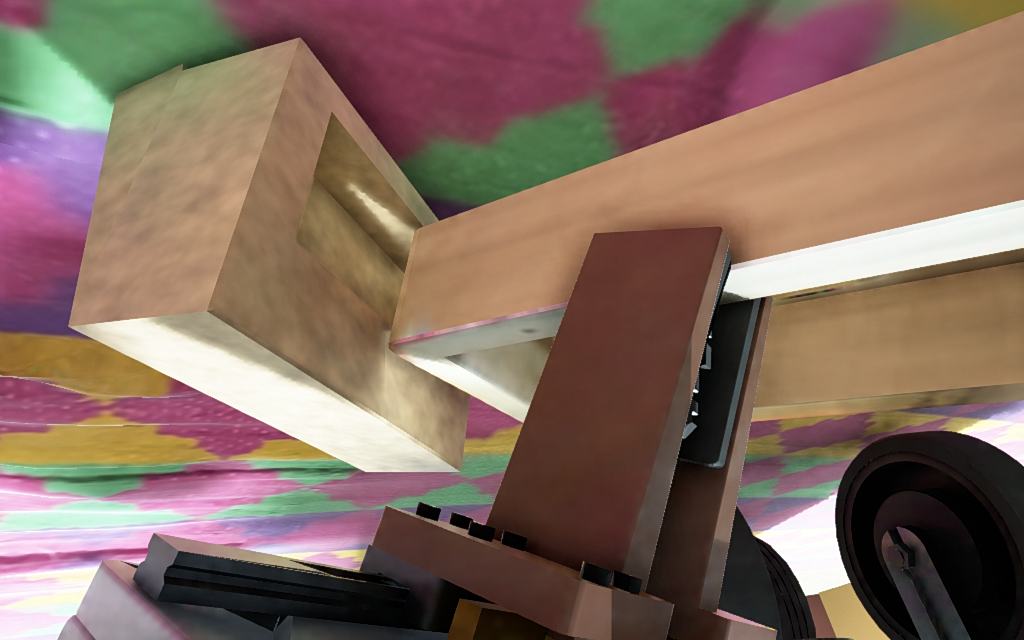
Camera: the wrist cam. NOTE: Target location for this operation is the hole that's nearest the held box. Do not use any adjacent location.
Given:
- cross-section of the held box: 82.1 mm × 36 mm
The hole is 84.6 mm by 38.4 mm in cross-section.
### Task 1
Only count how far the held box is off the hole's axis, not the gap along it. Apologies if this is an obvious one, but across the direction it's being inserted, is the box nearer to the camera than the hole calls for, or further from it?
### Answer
further

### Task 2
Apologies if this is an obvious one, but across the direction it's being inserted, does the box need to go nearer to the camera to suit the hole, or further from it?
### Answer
nearer

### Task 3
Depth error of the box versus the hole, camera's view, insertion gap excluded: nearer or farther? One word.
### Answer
farther

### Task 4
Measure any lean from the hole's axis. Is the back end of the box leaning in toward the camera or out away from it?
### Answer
toward

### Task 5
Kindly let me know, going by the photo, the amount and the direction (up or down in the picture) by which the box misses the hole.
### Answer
Down, 26.6 mm

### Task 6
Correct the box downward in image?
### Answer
No

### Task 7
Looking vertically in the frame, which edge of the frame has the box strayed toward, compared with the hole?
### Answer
The bottom edge

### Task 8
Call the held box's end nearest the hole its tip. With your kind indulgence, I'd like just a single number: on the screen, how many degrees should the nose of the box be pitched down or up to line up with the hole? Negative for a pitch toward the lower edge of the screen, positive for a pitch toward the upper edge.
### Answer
+6.3°
